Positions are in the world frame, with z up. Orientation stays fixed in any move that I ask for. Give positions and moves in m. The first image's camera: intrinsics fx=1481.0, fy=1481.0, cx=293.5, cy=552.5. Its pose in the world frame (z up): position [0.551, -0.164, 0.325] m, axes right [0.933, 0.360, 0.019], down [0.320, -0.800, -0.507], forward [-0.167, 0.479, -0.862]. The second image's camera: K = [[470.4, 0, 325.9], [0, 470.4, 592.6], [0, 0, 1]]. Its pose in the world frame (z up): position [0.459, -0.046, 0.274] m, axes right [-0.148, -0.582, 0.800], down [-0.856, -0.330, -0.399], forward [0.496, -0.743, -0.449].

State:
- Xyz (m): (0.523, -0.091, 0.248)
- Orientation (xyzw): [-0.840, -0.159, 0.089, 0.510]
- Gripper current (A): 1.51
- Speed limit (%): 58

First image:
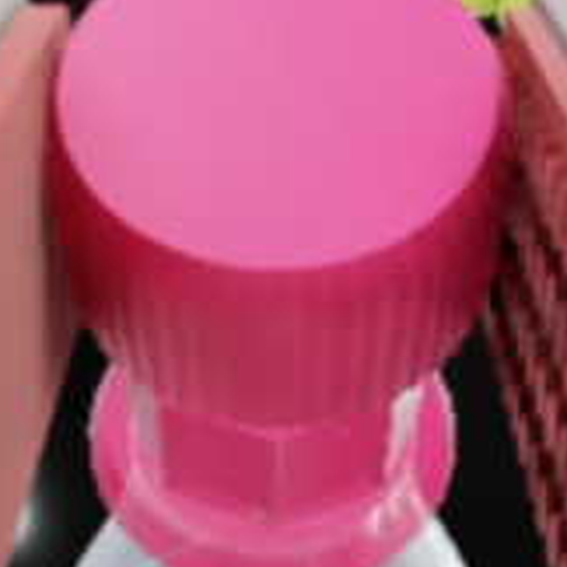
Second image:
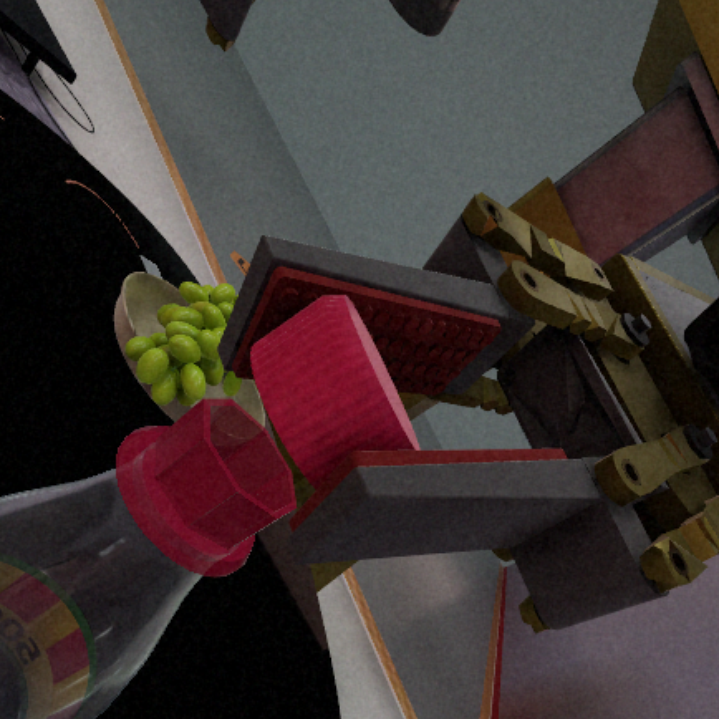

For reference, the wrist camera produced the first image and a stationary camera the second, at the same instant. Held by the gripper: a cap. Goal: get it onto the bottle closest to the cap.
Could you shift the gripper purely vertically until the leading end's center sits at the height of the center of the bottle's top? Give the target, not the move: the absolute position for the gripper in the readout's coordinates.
(0.523, -0.091, 0.238)
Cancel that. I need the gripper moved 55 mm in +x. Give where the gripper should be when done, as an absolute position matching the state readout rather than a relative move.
(0.578, -0.091, 0.248)
